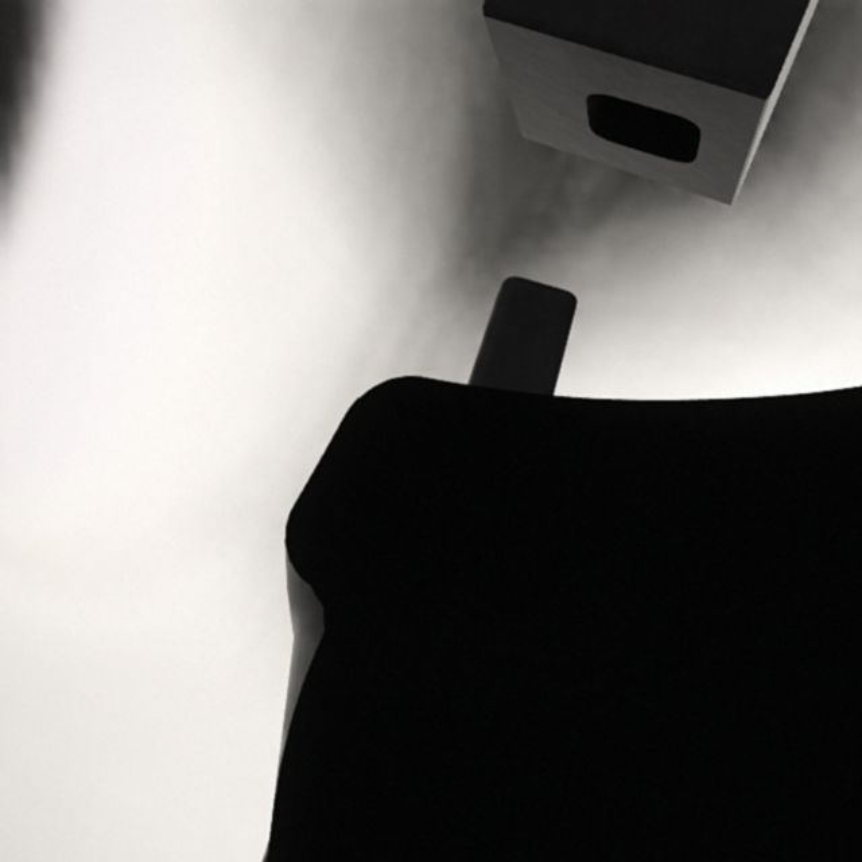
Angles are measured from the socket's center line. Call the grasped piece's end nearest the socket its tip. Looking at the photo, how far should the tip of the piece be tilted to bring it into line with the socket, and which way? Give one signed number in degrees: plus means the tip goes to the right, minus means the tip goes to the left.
5.9°
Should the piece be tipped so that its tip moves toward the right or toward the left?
Its tip should move toward the right.
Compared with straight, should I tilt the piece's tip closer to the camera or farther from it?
Closer to the camera.
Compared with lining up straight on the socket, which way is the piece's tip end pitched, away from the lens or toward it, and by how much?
Away from the lens, 7.5°
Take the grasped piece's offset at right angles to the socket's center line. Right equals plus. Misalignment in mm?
-3.5 mm
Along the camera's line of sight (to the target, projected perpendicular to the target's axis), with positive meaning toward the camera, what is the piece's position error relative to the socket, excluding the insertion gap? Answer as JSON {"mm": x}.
{"mm": -9.2}
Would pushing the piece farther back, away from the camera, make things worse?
Yes
